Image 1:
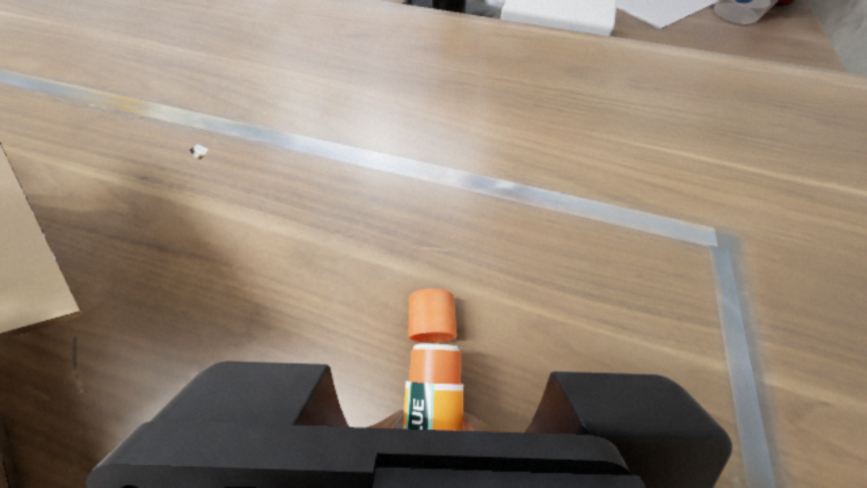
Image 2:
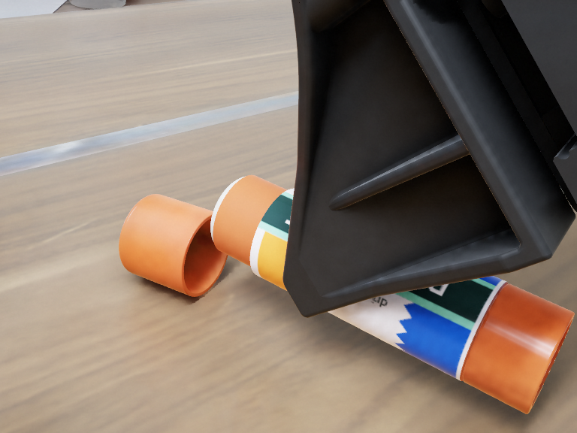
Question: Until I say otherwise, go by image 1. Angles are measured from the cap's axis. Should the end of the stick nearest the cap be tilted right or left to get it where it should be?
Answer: left
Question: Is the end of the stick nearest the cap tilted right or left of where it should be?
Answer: right
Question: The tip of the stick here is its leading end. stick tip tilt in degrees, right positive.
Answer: 4.8
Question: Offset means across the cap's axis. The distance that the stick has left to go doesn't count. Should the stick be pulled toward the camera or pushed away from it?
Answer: pushed
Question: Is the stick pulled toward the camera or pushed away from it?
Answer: pulled
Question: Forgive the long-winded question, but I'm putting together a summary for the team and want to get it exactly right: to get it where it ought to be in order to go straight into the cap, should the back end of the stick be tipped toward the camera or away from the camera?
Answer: Toward
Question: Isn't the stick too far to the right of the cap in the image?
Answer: Yes
